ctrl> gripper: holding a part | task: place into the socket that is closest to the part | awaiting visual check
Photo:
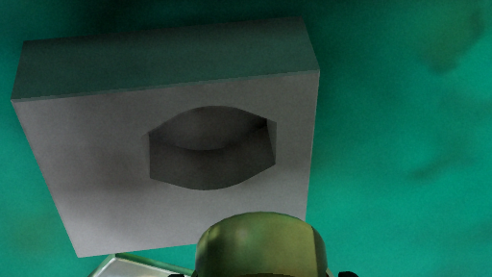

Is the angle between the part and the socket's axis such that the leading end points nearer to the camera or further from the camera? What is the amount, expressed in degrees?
Nearer, 1.2 degrees

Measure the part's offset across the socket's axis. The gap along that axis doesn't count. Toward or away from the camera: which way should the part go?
Toward the camera

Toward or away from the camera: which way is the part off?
Away from the camera
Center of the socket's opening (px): [211, 151]
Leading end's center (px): [260, 241]
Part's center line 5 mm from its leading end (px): [260, 263]
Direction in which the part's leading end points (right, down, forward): [-0.01, -0.74, 0.67]
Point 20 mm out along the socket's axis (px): [219, 222]
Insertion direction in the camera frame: [-0.13, -0.72, 0.68]
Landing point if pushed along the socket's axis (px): [245, 155]
